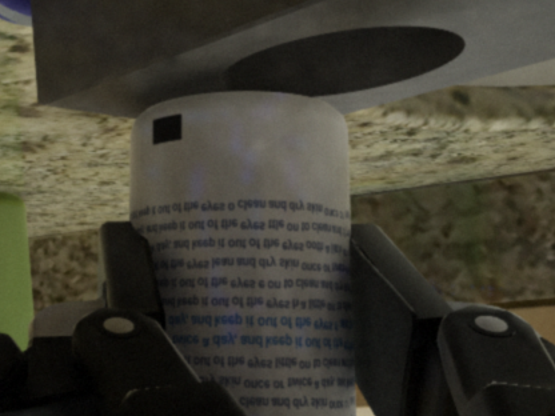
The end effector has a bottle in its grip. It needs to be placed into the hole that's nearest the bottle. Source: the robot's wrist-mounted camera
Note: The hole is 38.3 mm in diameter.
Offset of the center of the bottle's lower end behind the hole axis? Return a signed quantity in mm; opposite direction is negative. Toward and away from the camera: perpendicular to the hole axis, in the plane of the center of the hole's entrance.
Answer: +10.2

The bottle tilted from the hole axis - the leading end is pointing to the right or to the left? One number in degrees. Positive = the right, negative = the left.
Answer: +5

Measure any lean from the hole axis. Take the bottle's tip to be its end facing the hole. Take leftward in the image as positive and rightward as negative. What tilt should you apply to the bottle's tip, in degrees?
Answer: 5°

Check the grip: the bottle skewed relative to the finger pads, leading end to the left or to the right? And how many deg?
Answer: 1° right

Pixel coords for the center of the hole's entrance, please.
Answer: (339, 66)

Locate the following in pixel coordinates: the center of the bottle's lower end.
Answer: (236, 113)

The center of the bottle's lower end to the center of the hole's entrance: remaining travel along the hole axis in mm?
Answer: 3.3 mm

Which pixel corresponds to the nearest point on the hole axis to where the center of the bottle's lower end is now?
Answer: (341, 85)

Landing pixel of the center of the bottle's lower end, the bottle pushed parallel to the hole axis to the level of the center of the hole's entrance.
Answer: (234, 95)

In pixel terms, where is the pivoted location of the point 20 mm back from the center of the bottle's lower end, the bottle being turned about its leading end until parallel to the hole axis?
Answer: (248, 225)

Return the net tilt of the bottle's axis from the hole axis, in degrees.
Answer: 5
